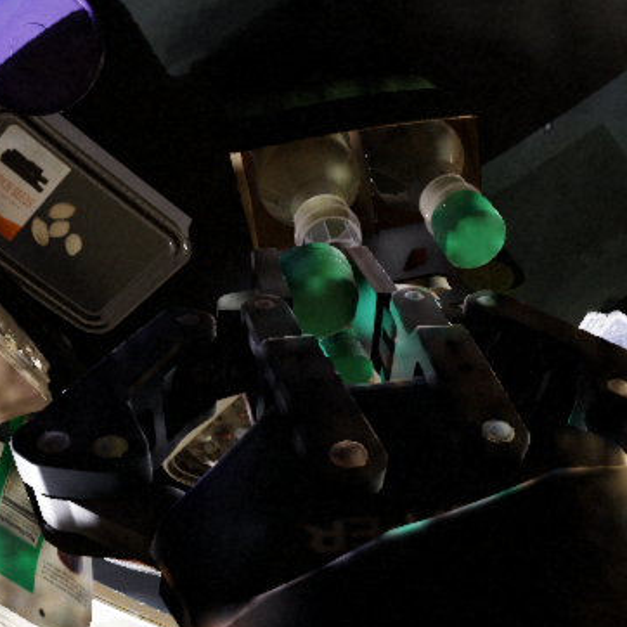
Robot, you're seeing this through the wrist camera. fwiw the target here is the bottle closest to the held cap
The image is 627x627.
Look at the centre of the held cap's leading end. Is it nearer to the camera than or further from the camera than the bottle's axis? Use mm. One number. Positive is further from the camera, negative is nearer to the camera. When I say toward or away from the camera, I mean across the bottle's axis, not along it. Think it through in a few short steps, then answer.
Leading end at [310, 274], bottle at [337, 262]
Gap along the axis ≈ 13.8 mm
Pushed straight on, it lands at [304, 251]
Its miss has a component of 20.0 px nearer to the camera
Scale that way ≈ 2.33 px/mm
Offset = 20.0 / 2.33 = 8.6 mm
So: -8.6

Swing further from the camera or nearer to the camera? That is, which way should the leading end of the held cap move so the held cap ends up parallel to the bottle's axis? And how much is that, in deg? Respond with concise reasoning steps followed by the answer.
If it were straight, the held cap would be seen about 37° from end-on
It's seen about 39° from end-on
Its rear end leans 39 - 37 = 2° further from the camera, so its leading end points nearer to the camera
So: further, 2°
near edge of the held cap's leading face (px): [300, 244]
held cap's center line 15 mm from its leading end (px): [318, 304]
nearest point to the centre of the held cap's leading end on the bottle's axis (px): [345, 285]
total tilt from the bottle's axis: 2°
